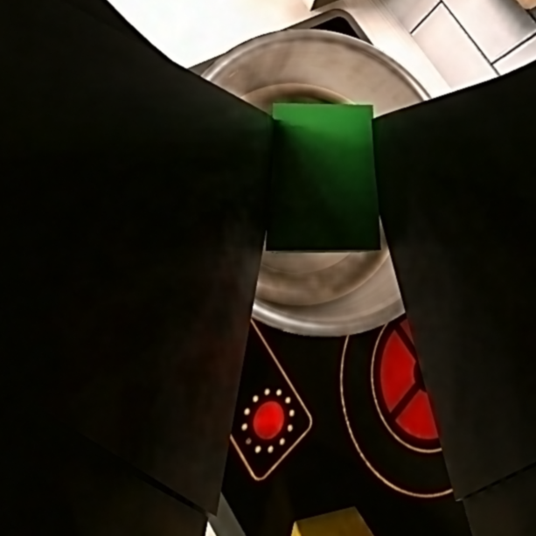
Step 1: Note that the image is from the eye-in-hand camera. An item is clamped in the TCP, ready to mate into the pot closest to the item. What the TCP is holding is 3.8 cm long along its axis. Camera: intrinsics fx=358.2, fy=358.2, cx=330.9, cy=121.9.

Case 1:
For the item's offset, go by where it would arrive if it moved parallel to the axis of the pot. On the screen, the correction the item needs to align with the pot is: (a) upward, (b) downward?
(a) upward
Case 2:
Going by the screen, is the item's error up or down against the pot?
The error is down on the screen.
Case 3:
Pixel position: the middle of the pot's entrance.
[334, 158]
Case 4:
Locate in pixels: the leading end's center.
[318, 196]
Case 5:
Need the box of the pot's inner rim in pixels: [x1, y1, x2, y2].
[175, 33, 459, 325]
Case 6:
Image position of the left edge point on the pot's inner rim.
[176, 144]
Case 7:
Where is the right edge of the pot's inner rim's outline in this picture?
[458, 170]
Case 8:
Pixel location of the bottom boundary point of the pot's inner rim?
[335, 326]
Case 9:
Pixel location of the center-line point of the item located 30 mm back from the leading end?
[322, 178]
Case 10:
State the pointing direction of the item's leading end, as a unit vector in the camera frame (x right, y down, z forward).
[-0.07, 0.35, 0.93]
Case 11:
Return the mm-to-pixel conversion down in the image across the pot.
2.4
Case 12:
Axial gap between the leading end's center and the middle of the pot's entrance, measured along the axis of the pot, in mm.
10.1 mm
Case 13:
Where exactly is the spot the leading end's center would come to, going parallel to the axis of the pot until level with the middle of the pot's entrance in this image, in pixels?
[310, 201]
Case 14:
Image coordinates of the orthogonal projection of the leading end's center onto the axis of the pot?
[343, 151]
